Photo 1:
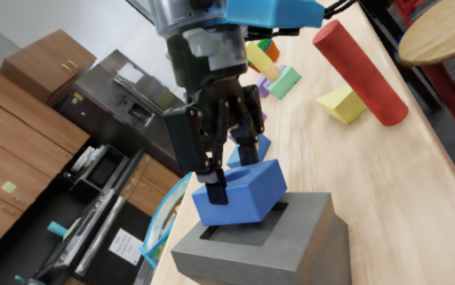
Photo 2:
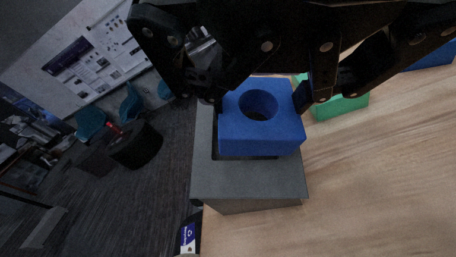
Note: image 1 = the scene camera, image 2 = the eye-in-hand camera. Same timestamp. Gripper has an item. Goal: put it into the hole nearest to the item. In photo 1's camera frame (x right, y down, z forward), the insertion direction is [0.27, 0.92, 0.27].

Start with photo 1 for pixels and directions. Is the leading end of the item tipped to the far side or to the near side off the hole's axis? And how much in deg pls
9° to the near side
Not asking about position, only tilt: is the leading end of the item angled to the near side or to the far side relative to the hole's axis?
near side
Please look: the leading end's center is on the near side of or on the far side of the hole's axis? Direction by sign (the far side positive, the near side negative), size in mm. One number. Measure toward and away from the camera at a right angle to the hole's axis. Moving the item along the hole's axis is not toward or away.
8
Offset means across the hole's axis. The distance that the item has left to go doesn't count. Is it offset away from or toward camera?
Away
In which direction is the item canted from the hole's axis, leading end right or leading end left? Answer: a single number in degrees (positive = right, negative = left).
4
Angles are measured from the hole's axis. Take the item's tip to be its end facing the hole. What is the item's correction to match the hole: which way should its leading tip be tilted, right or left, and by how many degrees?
Left, 4 degrees
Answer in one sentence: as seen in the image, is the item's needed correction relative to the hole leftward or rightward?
Its needed correction is leftward.
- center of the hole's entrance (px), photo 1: x=244, y=220
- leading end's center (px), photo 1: x=246, y=207
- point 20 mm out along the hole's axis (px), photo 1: x=240, y=204
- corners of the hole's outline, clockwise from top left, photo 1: x=232, y=200, x=289, y=202, x=262, y=247, x=197, y=238
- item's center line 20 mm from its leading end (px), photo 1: x=240, y=190
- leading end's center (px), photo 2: x=252, y=125
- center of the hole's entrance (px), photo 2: x=243, y=128
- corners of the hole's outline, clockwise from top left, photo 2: x=213, y=102, x=272, y=100, x=279, y=159, x=211, y=160
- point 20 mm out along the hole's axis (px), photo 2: x=244, y=121
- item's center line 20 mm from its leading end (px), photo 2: x=255, y=114
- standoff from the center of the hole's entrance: 10 mm
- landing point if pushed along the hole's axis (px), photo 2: x=251, y=128
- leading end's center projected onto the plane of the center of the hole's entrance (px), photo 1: x=248, y=215
